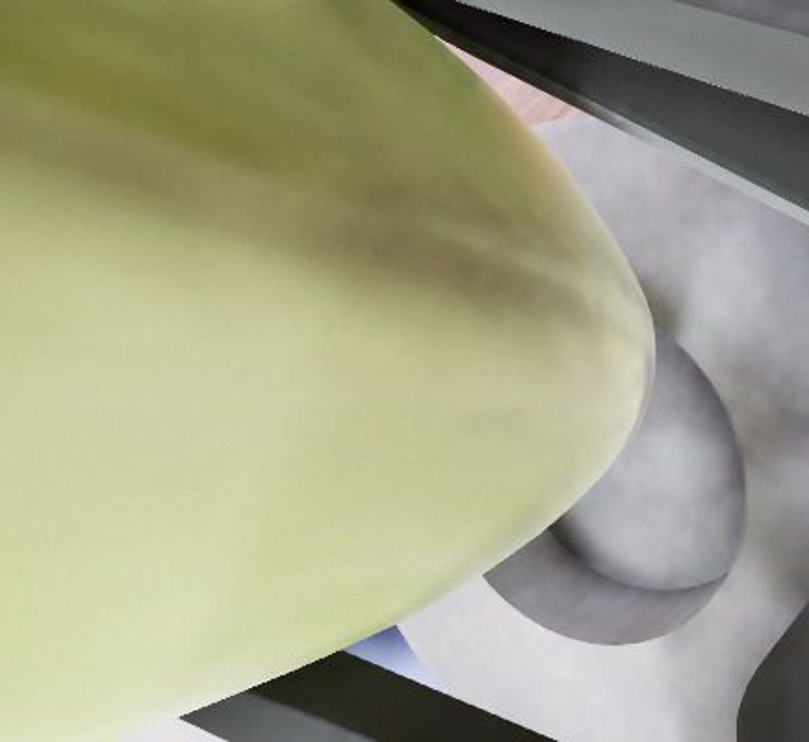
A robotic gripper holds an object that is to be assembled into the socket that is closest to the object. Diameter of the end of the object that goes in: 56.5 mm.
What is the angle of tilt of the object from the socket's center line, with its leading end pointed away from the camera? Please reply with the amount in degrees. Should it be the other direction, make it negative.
4
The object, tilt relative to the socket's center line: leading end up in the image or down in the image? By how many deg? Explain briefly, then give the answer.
Leading end at [525, 359]
50 mm back along its center line: [251, 323]
If it were straight, that would be at [245, 409]
The difference has a component of 77.7 px up in the image
At about 10.04 px/mm, that's 77.7 / 10.04 = 7.7 mm
Its tail end leans asin(7.7 / 50) = 9° that way, so its leading end points down in the image
Final answer: 9 deg down
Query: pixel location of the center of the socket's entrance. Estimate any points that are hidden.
[568, 473]
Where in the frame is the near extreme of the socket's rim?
[735, 431]
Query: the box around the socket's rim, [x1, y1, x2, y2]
[435, 297, 744, 644]
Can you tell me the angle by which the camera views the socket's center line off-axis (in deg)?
34
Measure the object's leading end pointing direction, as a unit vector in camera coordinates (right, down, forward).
[0.55, 0.06, 0.83]
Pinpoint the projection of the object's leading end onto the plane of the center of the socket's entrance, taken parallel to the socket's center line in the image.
[551, 355]
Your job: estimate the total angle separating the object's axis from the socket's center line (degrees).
10
